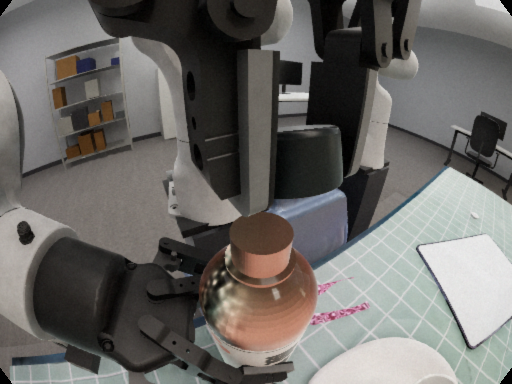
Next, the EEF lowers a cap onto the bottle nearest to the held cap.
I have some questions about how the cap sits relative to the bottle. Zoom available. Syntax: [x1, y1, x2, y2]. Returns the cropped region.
[170, 90, 430, 350]
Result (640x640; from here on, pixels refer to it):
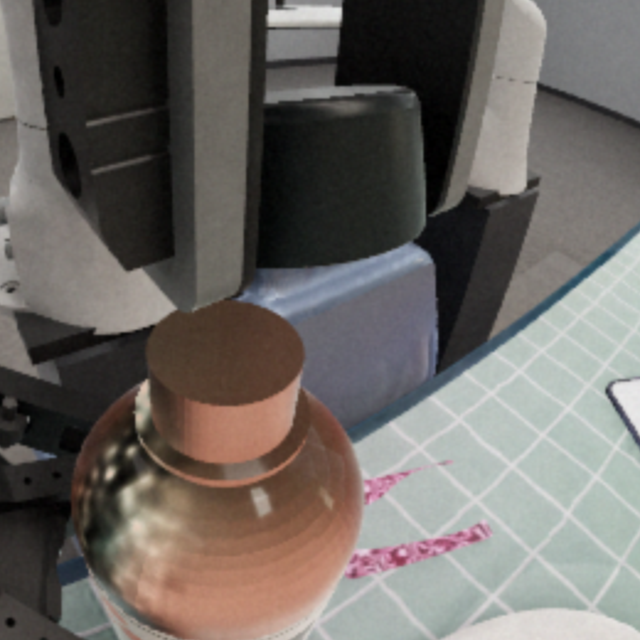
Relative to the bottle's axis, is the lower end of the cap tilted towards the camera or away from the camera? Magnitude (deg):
towards, 11 deg
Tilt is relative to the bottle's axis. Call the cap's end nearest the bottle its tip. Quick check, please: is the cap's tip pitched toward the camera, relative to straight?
Yes
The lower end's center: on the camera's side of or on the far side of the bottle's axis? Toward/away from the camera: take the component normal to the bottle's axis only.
camera's side
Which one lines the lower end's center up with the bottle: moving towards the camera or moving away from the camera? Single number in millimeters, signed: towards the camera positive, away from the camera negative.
-2.6
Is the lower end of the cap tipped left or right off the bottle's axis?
right
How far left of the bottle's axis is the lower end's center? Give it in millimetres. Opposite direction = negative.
-9.7
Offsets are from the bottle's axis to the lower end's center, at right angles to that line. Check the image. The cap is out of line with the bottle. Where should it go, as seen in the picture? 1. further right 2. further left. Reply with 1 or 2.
2
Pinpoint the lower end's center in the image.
x=304, y=224
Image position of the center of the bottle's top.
x=225, y=346
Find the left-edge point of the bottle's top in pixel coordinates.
x=147, y=338
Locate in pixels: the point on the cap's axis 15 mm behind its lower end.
x=293, y=106
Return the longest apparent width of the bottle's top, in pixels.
159 px
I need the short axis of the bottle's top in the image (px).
105 px
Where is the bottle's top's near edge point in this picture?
x=215, y=405
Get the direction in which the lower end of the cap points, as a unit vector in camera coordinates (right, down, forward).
[0.13, 0.94, 0.32]
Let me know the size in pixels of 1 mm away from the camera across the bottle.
4.2
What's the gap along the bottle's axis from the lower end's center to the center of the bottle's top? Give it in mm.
24.1 mm
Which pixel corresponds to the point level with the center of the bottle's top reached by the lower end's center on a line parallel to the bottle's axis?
x=286, y=363
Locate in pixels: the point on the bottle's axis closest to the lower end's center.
x=230, y=209
